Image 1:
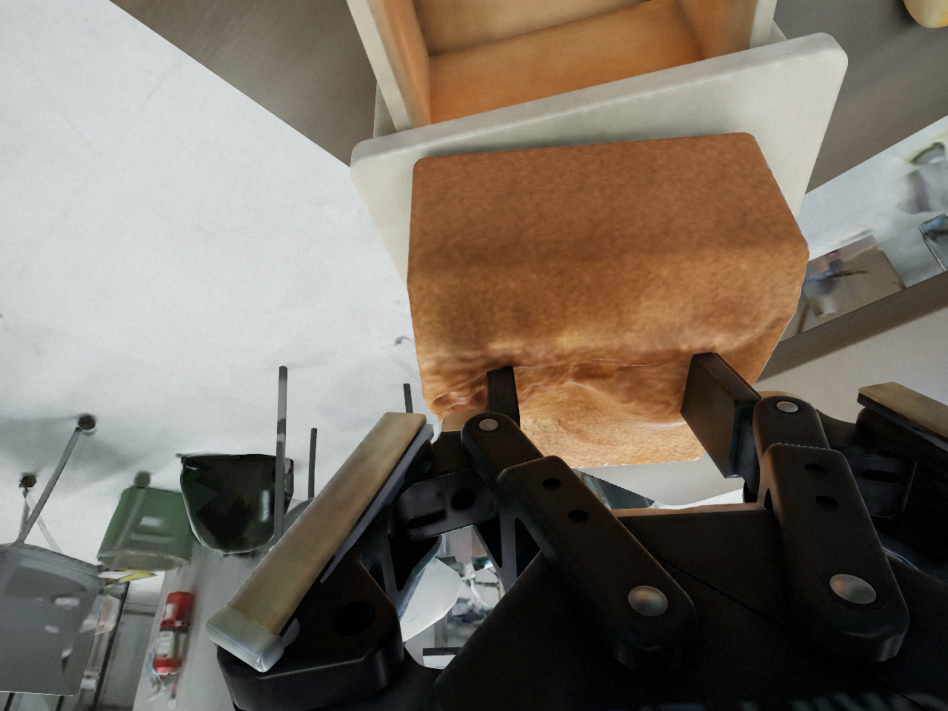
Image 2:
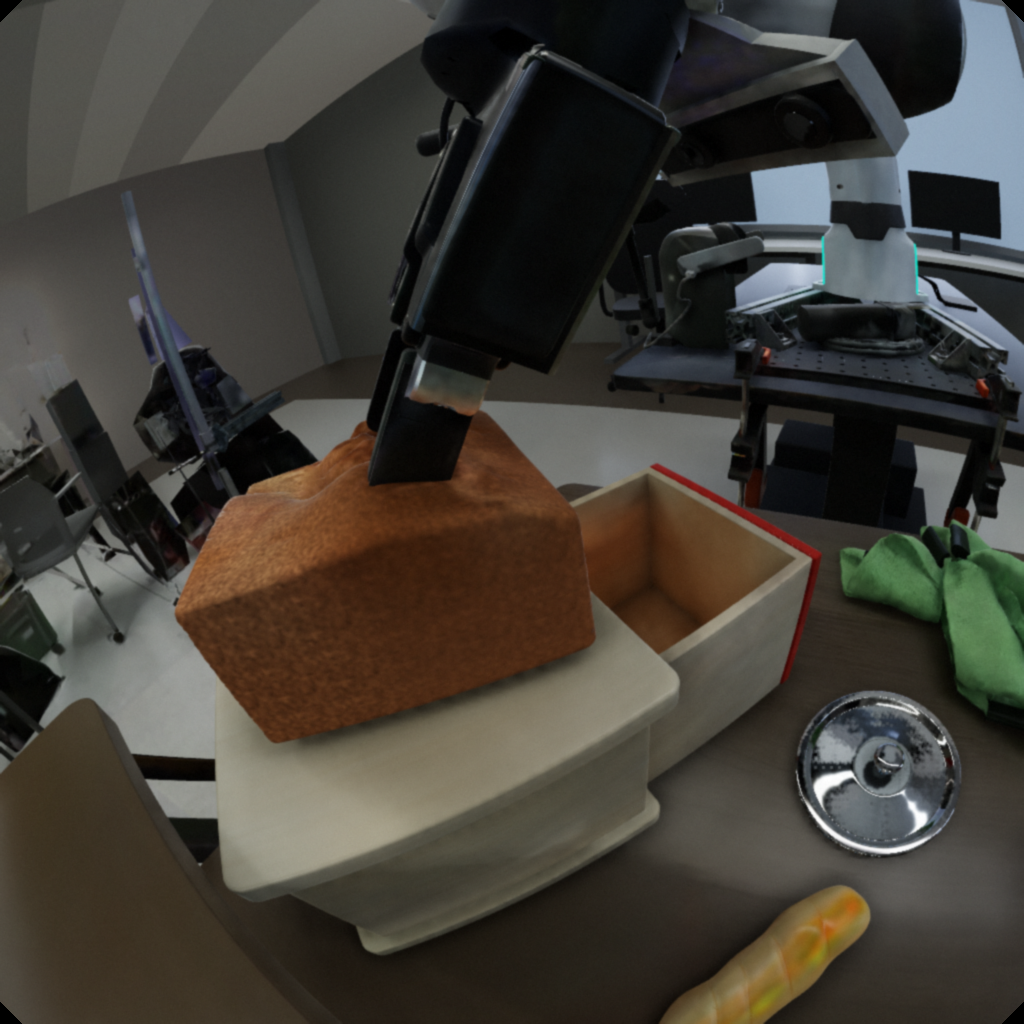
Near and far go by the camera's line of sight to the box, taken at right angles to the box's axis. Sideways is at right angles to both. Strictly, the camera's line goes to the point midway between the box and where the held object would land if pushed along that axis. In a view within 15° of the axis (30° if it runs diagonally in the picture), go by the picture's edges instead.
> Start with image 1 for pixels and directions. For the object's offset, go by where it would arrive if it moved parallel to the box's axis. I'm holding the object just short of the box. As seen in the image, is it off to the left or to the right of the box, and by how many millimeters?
To the left, 9.1 mm

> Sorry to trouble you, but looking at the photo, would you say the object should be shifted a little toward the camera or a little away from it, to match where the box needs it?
away

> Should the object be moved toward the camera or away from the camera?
away from the camera

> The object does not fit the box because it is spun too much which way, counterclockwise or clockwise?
clockwise

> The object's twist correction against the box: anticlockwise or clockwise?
The twist correction is anticlockwise.

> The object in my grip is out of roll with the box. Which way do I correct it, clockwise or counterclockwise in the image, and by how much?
Counterclockwise, by 9°.
